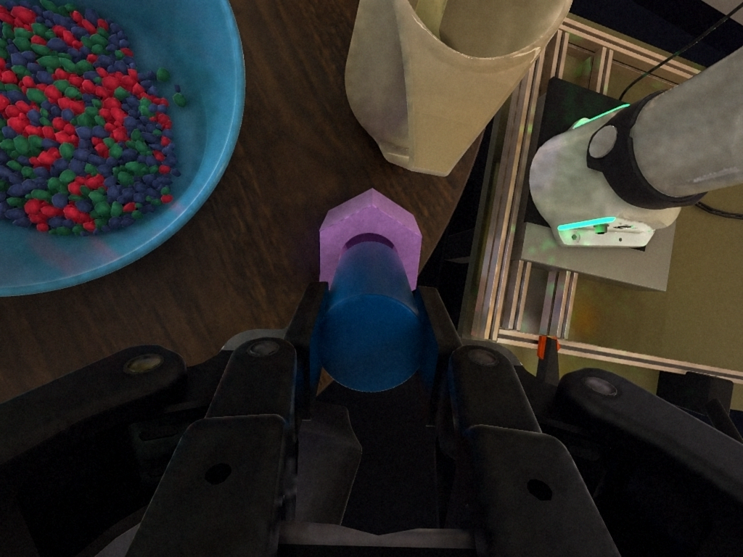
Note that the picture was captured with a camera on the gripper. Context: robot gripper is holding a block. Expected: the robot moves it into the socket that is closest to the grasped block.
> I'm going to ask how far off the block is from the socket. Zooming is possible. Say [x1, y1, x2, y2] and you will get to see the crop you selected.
[250, 150, 540, 440]
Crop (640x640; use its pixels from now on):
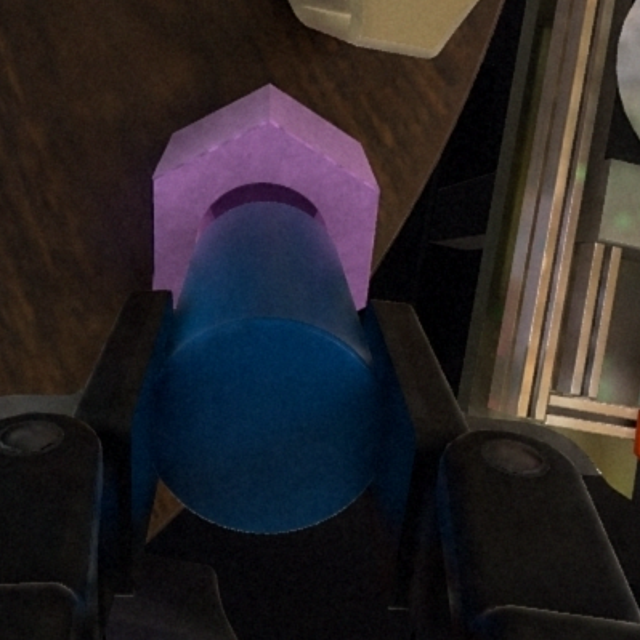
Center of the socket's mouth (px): (262, 246)
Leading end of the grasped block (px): (265, 274)
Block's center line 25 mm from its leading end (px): (265, 323)
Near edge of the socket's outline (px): (264, 182)
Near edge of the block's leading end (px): (266, 200)
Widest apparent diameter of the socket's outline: 133 px
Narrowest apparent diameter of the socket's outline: 122 px
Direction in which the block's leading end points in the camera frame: [-0.01, -0.33, 0.94]
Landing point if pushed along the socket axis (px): (266, 230)

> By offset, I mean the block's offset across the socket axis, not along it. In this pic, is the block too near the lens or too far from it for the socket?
Too near

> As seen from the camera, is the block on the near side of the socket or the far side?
near

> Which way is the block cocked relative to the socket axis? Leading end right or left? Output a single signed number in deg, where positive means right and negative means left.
-0.4

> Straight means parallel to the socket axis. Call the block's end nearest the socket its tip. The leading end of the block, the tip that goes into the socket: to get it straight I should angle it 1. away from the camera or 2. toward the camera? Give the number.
2

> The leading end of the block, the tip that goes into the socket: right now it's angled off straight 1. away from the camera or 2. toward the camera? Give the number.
1
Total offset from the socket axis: 4 mm
